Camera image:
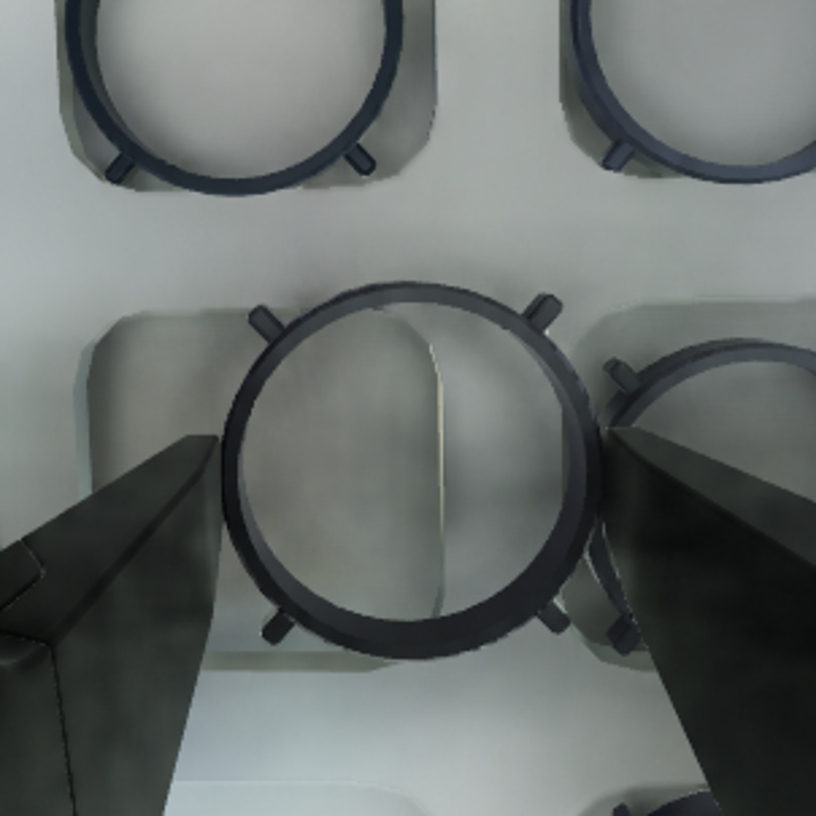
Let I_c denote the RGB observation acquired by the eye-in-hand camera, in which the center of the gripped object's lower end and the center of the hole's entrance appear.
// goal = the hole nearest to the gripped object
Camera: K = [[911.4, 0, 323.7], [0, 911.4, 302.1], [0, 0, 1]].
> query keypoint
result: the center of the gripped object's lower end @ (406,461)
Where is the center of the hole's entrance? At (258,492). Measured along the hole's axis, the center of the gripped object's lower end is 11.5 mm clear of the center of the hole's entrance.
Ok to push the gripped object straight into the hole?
No. Swing the gripped object's tail end 3 degrees left, pivoting on its leading end. Move the gripped object 20 mm left and 7 mm down in the image. Then push it straight in.
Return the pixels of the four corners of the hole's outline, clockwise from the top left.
(69,309), (442,302), (447,673), (84,672)
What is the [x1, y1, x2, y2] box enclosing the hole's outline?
[69, 302, 447, 673]
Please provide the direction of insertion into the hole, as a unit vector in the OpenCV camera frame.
[0.05, -0.07, 1.00]
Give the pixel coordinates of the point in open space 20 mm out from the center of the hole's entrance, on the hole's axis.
(238,538)
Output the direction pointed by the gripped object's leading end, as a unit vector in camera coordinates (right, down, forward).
[0.00, -0.06, 1.00]
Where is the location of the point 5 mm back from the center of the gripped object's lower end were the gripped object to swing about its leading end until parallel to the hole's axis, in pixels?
(408,471)
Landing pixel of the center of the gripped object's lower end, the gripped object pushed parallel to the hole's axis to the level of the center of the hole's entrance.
(403,441)
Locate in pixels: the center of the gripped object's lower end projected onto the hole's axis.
(247,516)
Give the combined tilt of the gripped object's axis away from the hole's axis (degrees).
3 degrees
